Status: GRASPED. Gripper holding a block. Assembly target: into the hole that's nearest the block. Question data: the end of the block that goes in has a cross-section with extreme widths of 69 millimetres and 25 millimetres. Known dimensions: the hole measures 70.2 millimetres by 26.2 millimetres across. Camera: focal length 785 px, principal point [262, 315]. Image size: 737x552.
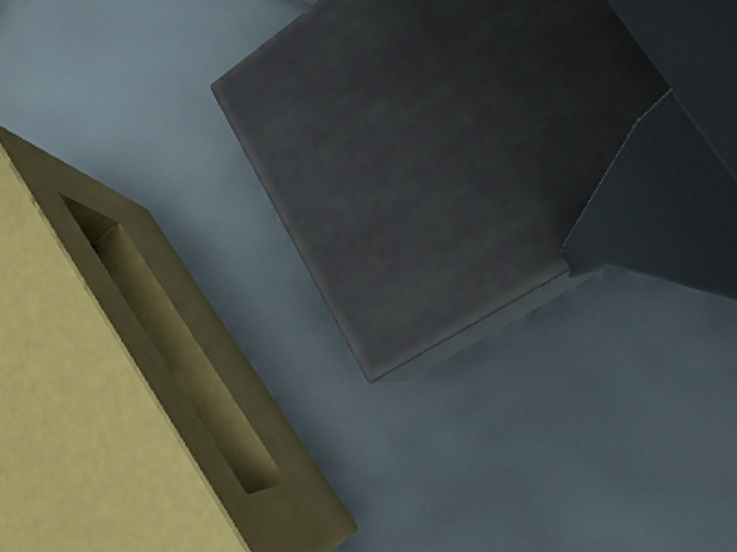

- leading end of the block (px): [306, 236]
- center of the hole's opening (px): [174, 340]
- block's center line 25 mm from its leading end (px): [410, 167]
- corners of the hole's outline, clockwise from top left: [57, 192], [120, 223], [287, 482], [247, 494]
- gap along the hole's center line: 33.3 mm
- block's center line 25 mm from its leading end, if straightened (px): [405, 159]
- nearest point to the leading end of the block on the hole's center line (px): [305, 239]
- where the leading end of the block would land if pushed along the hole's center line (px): [182, 331]
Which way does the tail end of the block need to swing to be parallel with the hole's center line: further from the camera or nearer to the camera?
further
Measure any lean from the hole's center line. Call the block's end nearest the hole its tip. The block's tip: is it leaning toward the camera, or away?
away
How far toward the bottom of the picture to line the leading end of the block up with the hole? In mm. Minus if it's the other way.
0.4
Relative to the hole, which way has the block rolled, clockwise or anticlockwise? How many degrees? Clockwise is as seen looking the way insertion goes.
clockwise, 1.4°
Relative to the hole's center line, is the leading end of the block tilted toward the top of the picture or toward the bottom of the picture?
up
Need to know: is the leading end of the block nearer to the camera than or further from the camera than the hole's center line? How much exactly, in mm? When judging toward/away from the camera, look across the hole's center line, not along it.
further, 8.9 mm
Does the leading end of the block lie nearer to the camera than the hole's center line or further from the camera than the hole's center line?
further
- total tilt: 10.3°
